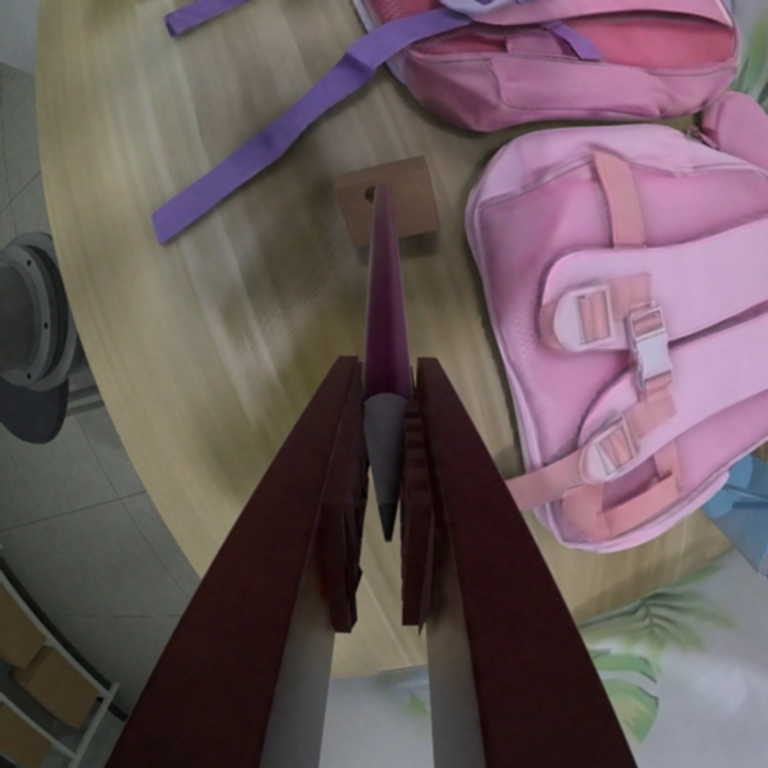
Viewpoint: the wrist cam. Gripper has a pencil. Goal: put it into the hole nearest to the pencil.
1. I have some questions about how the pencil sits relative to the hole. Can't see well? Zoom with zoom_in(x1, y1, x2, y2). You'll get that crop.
zoom_in(330, 130, 430, 230)
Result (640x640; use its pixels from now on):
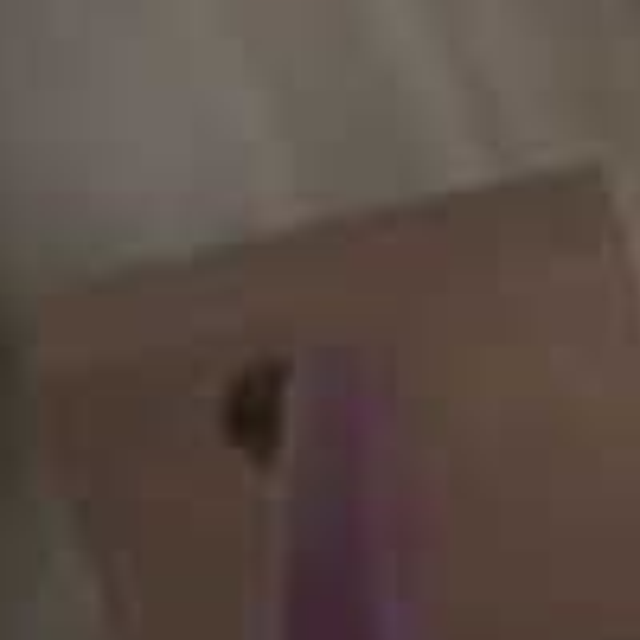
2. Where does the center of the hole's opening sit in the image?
[283, 413]
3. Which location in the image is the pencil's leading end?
[340, 387]
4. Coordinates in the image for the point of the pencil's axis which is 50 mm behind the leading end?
[343, 571]
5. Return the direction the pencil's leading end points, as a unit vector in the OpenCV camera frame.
[-0.01, -0.65, 0.76]
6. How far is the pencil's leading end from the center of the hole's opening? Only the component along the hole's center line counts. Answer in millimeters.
13.7 mm
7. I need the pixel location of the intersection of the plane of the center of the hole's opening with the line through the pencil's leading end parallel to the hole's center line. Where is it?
[337, 326]
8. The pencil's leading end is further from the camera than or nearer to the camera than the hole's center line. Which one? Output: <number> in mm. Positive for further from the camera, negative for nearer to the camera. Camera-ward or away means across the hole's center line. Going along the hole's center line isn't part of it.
-7.6
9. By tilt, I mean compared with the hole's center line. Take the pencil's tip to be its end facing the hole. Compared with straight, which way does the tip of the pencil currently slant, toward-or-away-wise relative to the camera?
Away from the camera
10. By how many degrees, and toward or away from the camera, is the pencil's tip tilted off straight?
8.8 degrees, away from the camera.
